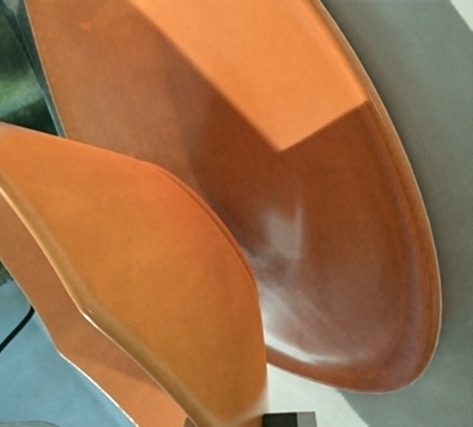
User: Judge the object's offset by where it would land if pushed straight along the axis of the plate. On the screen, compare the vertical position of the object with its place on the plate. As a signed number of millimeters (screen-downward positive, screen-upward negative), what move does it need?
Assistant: -30 mm
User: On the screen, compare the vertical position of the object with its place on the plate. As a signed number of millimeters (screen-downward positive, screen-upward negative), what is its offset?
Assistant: +30 mm
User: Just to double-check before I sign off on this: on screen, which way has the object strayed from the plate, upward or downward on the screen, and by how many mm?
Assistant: Downward, 30 mm
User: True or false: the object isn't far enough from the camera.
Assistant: True
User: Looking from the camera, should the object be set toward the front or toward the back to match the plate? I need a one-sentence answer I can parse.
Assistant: It should be set toward the back.
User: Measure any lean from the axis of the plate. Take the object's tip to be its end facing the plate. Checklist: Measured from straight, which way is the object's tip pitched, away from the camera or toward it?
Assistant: The tip is pitched 2° toward the camera.
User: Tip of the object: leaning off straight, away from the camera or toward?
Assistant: Toward
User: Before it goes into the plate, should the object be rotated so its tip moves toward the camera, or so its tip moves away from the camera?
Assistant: It should be rotated so its tip moves away from the camera.
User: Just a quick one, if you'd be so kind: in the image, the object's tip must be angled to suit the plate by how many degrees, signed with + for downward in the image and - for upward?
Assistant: +5°
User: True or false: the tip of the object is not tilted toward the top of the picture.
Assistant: False
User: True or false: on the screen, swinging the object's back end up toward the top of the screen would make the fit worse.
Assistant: False
